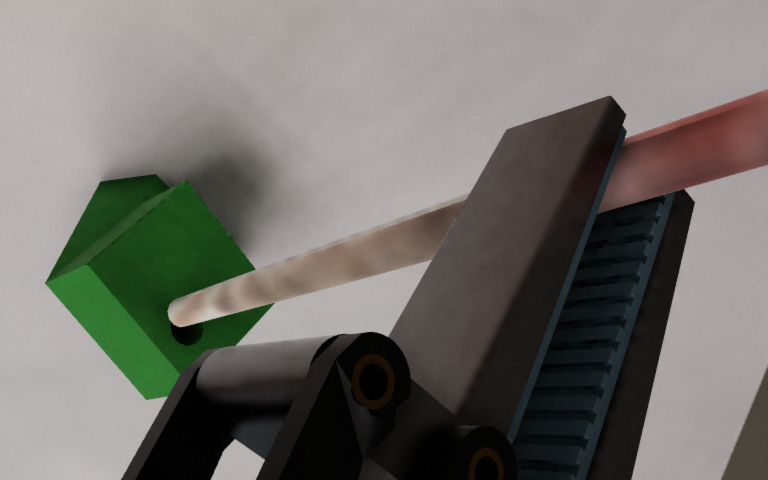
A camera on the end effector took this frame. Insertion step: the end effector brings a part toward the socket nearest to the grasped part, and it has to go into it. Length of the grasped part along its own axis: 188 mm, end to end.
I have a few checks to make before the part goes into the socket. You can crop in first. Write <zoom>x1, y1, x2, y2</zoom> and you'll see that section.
<zoom>100, 260, 240, 400</zoom>
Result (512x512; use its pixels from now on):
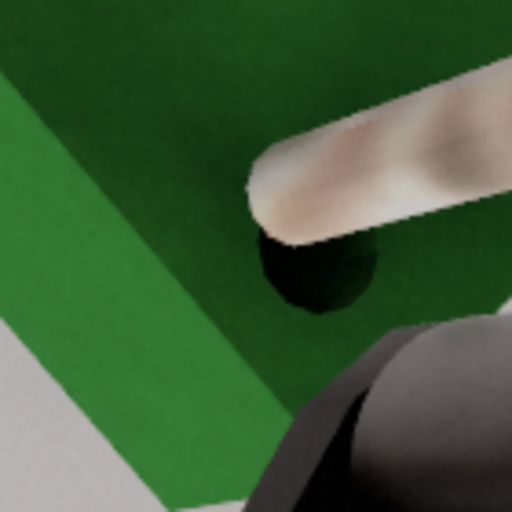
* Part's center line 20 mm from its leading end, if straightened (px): (424, 153)
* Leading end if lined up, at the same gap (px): (354, 236)
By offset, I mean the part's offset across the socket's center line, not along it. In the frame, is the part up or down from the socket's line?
It's up from the line in the frame.
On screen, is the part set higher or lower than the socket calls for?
higher
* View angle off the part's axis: 31°
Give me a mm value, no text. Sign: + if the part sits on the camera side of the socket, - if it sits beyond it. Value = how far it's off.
4.1
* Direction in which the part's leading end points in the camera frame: [-0.67, 0.22, 0.71]
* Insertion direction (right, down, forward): [-0.66, 0.21, 0.72]
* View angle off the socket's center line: 30°
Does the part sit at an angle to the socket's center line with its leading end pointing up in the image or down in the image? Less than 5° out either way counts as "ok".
ok
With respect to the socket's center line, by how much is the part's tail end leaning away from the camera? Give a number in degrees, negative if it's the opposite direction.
1
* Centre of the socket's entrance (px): (319, 246)
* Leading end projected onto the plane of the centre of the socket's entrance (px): (260, 203)
